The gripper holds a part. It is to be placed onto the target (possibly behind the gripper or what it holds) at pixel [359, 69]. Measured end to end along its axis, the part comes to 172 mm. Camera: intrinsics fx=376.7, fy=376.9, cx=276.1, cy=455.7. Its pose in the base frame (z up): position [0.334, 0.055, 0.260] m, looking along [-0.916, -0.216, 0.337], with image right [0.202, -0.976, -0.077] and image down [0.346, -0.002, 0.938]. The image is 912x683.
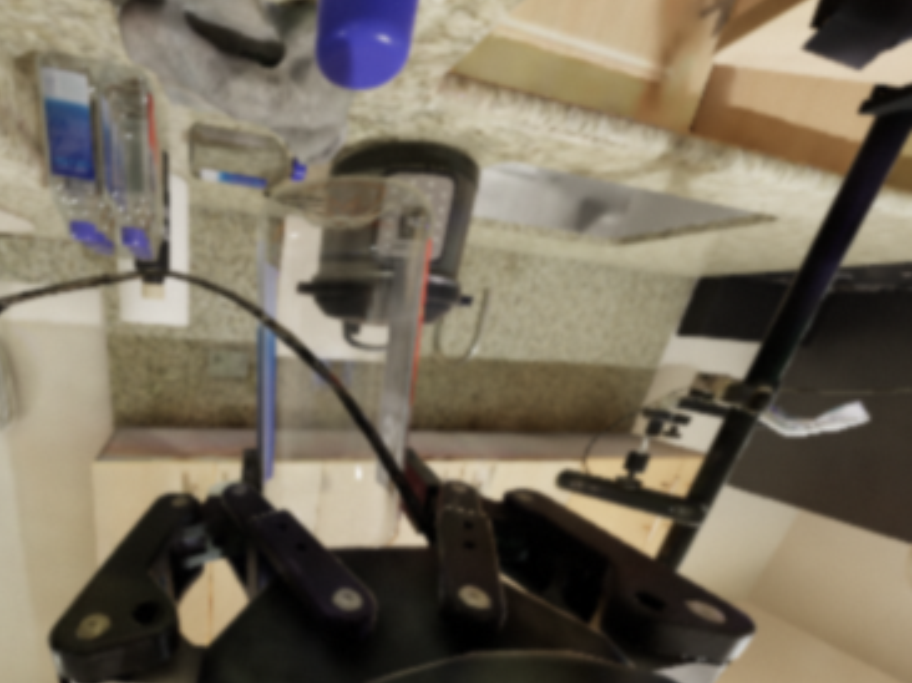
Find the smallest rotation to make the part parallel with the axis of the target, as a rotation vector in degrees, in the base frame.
[-3, -4, 0]

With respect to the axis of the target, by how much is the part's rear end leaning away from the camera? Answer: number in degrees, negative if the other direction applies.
-3

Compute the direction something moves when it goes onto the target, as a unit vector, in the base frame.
[0.00, 0.00, -1.00]

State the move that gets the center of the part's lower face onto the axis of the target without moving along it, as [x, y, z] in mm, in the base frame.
[4.3, 0.5, 0.0]

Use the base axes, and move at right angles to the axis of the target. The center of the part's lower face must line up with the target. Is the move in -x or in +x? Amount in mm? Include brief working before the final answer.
Move right ≈ 0.9 mm, along [0.33, -0.94, 0.00]
Move away from the camera ≈ -4.2 mm, along [-0.94, -0.33, 0.00]
x: 0.9 × 0.33 + -4.2 × -0.94 = 4.2 mm
Answer: +x, 4.2 mm

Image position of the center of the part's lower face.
x=341, y=201

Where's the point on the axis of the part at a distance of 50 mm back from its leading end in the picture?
x=333, y=342

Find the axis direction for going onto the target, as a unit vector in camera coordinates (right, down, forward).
[0.08, -0.94, -0.34]

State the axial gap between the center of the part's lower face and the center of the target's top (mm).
36.2 mm

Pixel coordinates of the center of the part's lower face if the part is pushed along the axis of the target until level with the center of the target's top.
x=355, y=77

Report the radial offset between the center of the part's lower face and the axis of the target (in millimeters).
4.3 mm
